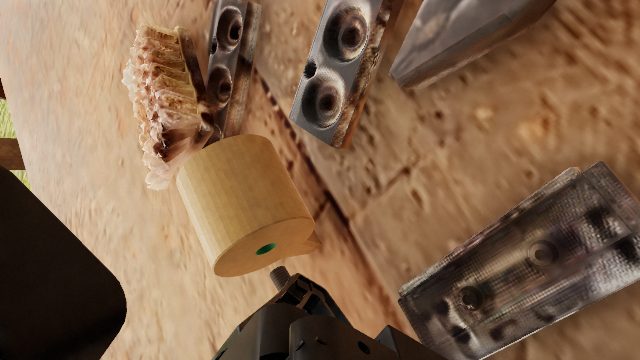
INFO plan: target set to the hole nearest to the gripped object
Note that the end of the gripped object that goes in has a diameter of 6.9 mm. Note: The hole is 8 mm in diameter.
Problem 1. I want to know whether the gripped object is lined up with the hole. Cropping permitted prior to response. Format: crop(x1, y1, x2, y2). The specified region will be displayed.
crop(220, 210, 320, 310)
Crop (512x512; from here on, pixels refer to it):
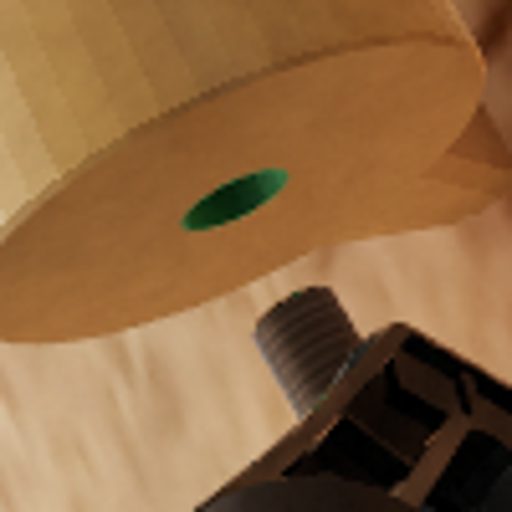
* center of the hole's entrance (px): (235, 200)
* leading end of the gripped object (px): (288, 307)
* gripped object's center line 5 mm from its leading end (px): (322, 365)
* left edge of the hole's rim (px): (185, 225)
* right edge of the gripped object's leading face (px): (329, 282)
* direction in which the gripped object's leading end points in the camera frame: [-0.53, -0.76, 0.38]
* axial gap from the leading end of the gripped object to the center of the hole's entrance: 8.1 mm
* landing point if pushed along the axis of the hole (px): (243, 212)
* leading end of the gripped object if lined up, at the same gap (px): (281, 296)
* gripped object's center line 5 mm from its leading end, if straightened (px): (317, 368)
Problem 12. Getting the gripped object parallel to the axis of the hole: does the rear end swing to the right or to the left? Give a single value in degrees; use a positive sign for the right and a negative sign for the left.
-5
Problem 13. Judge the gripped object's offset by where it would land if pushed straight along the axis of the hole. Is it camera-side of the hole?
No.
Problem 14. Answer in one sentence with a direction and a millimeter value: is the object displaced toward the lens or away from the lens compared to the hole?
It is displaced 3.4 mm away from the lens.
